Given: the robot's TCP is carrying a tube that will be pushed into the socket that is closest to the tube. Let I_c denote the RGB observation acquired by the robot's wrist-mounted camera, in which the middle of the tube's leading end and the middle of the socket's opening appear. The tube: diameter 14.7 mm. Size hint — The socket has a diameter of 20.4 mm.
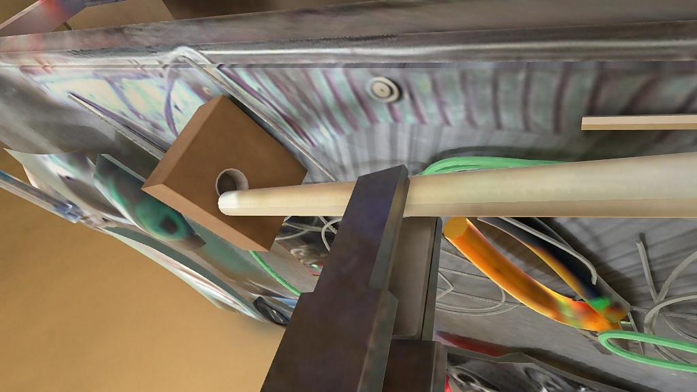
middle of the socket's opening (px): (232,186)
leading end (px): (228,203)
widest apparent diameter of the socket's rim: 33 px
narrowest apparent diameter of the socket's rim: 30 px
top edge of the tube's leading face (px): (227,191)
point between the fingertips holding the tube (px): (401,200)
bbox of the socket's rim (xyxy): [217, 170, 247, 202]
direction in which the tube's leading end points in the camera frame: [-0.74, 0.03, 0.67]
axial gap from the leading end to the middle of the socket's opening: 2.2 mm
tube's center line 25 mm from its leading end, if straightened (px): (250,200)
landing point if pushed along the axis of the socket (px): (227,203)
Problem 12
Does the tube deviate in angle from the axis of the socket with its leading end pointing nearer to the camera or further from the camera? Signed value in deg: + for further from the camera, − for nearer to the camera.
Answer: -1
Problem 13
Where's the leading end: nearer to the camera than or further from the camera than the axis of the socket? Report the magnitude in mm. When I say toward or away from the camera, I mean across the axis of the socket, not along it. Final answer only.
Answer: 5.4 mm nearer
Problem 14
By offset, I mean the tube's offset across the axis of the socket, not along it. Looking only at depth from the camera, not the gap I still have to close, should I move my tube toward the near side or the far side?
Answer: Toward the far side.
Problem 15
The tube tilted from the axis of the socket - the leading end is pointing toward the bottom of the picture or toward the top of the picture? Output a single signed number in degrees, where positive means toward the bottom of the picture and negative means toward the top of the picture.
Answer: -2
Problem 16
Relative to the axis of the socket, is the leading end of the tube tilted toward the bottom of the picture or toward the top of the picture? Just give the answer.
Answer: up
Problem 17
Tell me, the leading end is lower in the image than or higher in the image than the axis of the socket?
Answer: lower
